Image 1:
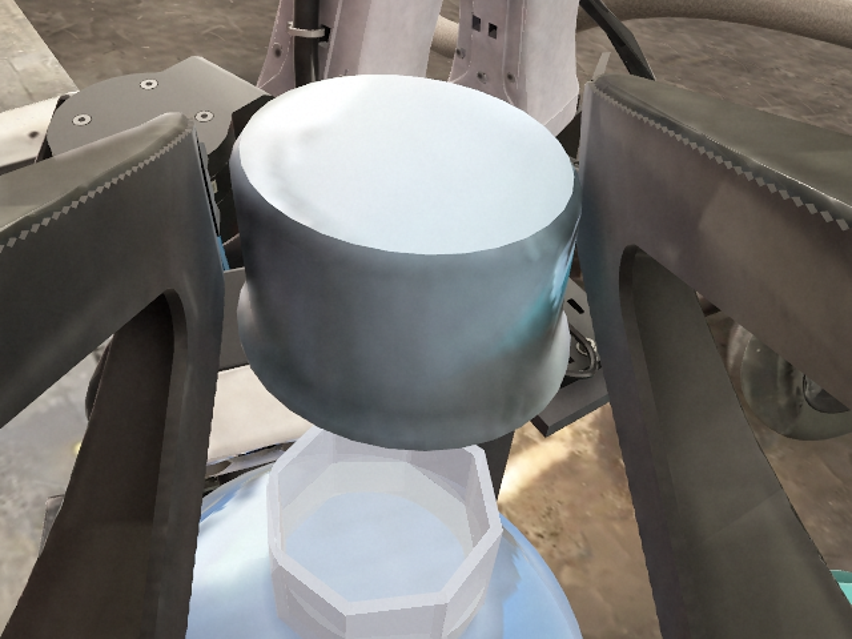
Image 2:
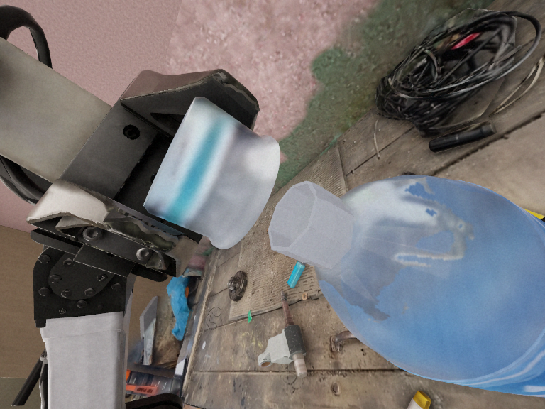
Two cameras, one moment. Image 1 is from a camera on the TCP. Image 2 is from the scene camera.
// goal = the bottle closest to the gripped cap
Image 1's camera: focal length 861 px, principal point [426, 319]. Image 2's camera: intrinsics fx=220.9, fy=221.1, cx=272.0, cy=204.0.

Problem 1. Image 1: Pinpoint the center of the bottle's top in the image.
[385, 499]
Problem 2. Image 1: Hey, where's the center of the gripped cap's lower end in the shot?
[404, 324]
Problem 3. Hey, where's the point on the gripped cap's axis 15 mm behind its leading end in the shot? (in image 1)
[416, 206]
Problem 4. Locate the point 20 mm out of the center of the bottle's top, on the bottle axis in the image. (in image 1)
[392, 393]
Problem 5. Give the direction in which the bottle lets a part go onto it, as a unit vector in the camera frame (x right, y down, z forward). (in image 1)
[-0.07, 0.68, 0.73]
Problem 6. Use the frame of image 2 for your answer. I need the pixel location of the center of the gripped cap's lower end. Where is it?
[242, 191]
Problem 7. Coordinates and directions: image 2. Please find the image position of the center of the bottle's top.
[289, 215]
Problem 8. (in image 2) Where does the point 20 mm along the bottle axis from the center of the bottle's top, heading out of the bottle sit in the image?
[240, 192]
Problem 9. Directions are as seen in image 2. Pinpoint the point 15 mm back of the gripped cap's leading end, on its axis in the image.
[192, 167]
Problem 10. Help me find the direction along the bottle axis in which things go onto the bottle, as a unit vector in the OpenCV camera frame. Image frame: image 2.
[0.81, 0.40, 0.43]
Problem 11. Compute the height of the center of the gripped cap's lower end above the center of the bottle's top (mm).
21.9 mm
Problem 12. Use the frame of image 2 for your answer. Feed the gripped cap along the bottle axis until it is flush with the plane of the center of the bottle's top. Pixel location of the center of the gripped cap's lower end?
[300, 219]
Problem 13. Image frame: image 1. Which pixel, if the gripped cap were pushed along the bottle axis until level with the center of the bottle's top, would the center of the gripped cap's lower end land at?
[395, 446]
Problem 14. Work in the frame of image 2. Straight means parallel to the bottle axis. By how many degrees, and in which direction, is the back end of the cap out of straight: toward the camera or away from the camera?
4°, toward the camera
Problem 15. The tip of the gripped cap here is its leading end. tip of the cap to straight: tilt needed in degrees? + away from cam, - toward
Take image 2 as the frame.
-4°
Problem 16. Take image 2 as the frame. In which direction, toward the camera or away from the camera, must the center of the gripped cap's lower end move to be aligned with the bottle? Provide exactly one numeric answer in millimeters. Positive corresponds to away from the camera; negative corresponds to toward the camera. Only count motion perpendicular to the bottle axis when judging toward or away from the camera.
7.6
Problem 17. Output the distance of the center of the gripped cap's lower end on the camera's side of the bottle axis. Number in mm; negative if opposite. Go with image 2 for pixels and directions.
7.6
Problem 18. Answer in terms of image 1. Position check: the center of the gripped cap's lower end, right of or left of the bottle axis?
Right
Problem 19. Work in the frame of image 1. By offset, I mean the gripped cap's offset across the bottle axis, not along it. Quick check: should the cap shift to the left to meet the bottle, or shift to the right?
It should shift to the left.
